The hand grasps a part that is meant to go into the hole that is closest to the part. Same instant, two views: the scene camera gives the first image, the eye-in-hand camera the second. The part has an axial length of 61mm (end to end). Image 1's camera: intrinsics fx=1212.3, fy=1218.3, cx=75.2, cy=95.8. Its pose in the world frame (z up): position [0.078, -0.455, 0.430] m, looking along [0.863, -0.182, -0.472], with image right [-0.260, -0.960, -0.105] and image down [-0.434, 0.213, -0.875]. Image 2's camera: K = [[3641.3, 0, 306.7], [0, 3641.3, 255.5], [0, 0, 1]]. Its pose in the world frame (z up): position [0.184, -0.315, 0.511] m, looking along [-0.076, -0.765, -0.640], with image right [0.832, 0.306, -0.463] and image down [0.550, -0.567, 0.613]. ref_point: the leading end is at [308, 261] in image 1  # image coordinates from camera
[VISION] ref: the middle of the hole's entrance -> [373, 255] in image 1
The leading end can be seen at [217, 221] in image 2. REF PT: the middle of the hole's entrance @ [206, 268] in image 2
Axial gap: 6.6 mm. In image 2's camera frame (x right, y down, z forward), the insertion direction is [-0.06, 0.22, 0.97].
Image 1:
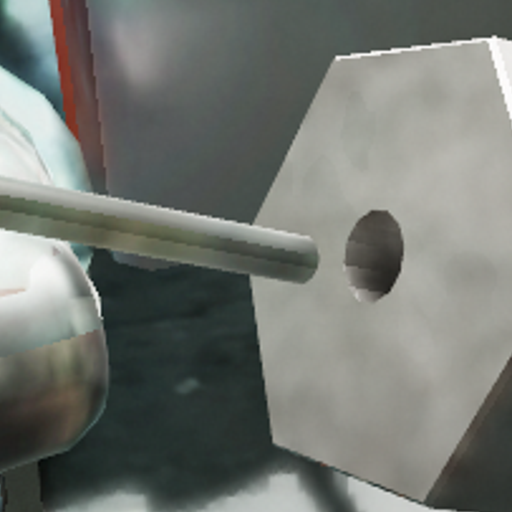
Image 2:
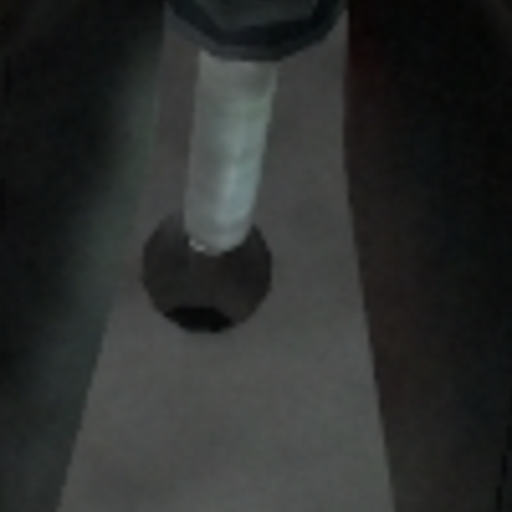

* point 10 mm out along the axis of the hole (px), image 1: [282, 236]
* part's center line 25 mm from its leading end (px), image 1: [56, 213]
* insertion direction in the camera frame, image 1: [0.90, 0.22, 0.38]
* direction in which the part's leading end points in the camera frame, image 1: [0.90, 0.21, 0.38]
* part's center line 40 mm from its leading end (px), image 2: [241, 42]
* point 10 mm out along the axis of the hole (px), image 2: [211, 233]
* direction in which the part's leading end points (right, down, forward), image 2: [-0.05, 0.23, 0.97]
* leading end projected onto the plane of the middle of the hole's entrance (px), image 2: [214, 244]
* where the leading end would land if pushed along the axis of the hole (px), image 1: [367, 273]

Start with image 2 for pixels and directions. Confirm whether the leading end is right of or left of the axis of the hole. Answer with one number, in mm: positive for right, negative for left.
0

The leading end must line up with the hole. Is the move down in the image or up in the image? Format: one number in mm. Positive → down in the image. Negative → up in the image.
2

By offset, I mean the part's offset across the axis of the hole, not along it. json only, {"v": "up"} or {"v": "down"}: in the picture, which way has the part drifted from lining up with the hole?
{"v": "up"}

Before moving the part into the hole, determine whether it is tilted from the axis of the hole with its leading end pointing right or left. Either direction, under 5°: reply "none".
none
